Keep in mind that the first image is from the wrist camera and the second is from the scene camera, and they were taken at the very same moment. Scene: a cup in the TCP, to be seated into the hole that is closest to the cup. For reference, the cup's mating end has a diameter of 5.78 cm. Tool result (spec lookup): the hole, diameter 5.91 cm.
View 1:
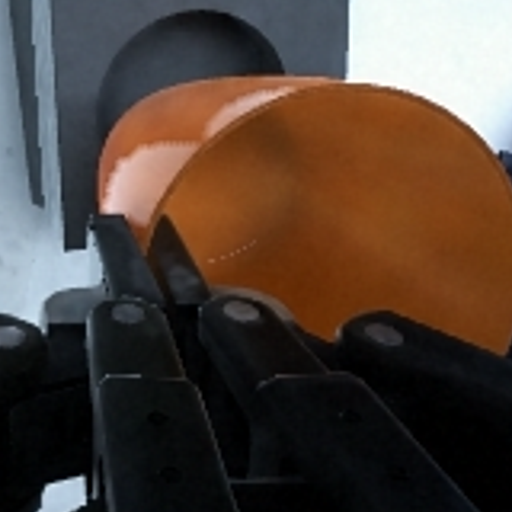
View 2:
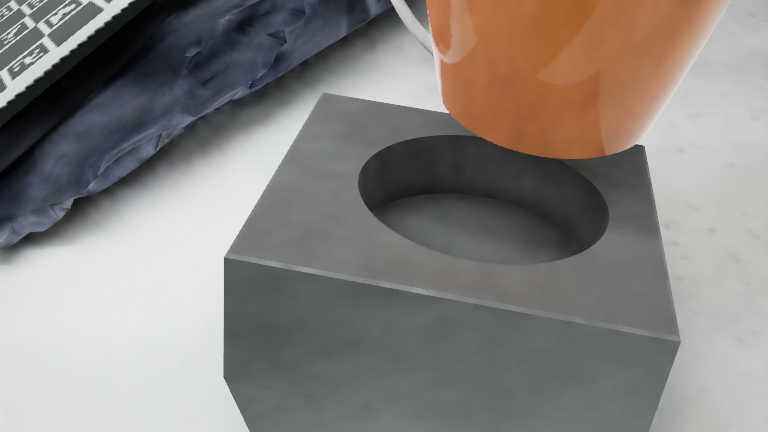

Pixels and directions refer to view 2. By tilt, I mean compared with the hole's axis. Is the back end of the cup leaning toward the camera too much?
Yes
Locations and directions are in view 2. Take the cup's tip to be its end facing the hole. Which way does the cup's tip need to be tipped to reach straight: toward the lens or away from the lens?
Toward the lens, by 5°.
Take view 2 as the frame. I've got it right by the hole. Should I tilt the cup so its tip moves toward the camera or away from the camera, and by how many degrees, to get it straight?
Tip toward the camera, 5°
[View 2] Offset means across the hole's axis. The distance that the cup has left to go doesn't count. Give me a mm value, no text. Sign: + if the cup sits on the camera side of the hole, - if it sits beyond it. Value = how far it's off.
-12
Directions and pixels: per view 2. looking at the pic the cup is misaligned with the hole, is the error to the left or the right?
to the right
